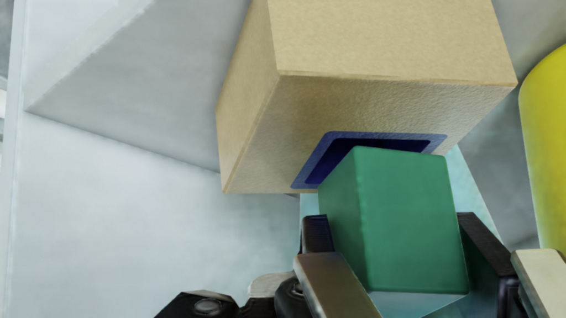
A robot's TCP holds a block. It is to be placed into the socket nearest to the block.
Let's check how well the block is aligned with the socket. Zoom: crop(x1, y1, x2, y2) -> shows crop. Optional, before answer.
crop(256, 8, 566, 318)
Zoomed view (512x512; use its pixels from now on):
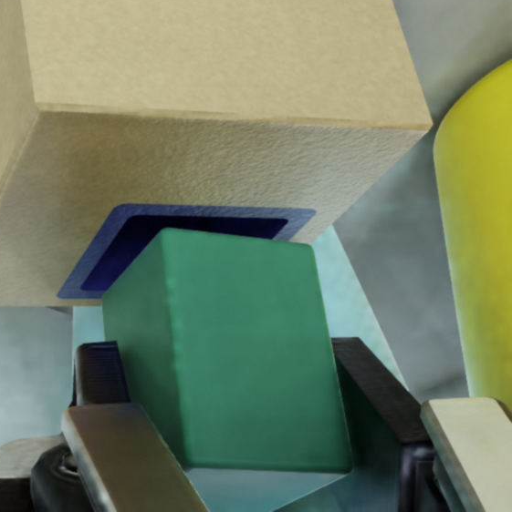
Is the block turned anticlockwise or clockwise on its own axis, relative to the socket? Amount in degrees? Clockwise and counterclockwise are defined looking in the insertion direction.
3° clockwise
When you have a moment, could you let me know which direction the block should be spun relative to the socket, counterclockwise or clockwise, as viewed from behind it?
Counterclockwise
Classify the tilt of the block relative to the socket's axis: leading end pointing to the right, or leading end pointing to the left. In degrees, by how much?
4° right
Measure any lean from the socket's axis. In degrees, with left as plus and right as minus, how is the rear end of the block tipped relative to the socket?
+4°
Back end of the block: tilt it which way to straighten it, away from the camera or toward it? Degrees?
Away from the camera, 2°
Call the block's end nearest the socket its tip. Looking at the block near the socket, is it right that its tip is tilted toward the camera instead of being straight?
No
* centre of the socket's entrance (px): (180, 256)
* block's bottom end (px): (202, 270)
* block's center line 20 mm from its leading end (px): (218, 388)
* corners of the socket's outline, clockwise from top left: (130, 214), (291, 218), (221, 291), (77, 290)
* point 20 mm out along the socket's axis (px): (203, 372)
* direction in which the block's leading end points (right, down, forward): [-0.05, -0.89, 0.45]
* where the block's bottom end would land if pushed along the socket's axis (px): (199, 252)
